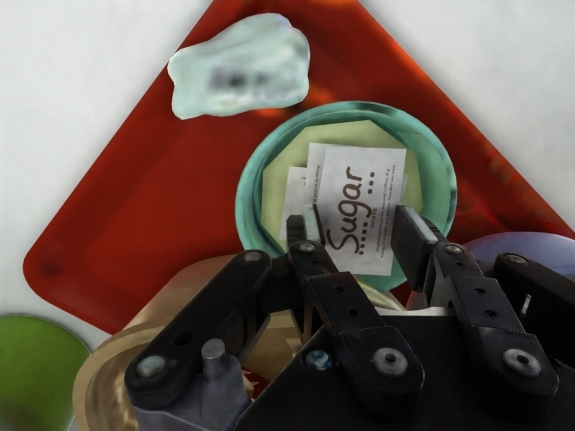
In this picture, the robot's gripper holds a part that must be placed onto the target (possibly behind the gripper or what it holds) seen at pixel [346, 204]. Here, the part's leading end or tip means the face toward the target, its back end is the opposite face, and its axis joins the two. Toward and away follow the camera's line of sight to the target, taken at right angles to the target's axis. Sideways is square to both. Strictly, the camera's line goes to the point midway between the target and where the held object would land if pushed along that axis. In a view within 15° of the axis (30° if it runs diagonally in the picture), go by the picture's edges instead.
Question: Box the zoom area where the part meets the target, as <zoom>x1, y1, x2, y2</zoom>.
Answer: <zoom>300, 100, 490, 290</zoom>
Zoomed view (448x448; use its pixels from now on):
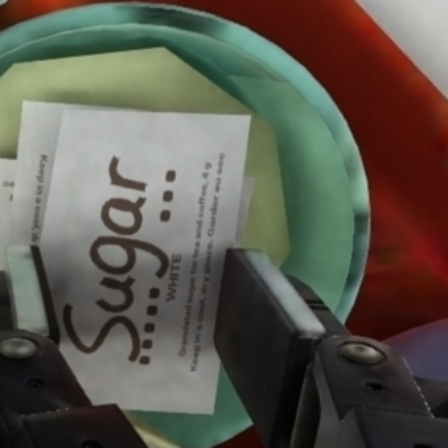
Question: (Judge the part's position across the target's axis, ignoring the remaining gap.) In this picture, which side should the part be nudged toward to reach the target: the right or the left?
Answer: It should be nudged toward the left.
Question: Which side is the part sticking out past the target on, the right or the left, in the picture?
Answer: right
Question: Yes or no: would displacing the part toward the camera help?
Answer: No
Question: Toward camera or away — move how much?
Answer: 2 mm away from the camera.
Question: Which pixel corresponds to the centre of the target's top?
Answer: (110,245)
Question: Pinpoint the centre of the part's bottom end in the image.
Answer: (132,274)
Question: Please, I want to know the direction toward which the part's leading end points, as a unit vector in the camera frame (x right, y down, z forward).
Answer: [-0.02, -0.46, 0.89]
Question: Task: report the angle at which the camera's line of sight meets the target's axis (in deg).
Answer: 27
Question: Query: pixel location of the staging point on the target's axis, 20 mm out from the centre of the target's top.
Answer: (127,290)
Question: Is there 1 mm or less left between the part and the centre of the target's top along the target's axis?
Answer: no
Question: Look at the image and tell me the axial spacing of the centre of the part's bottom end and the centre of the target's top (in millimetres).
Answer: 18
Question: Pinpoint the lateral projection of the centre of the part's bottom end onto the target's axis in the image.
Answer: (125,284)
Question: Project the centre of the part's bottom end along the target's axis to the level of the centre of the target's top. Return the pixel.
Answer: (116,235)
